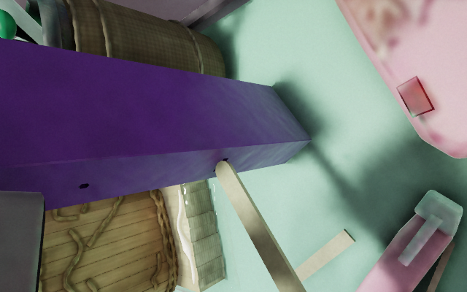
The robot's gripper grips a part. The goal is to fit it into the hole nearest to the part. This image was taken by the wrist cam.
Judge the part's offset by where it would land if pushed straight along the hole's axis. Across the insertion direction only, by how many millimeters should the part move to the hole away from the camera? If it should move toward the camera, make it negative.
+5.0 mm

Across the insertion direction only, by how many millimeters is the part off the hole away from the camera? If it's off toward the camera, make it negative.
-5.0 mm

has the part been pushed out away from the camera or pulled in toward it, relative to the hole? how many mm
pulled in toward the camera, 5.0 mm
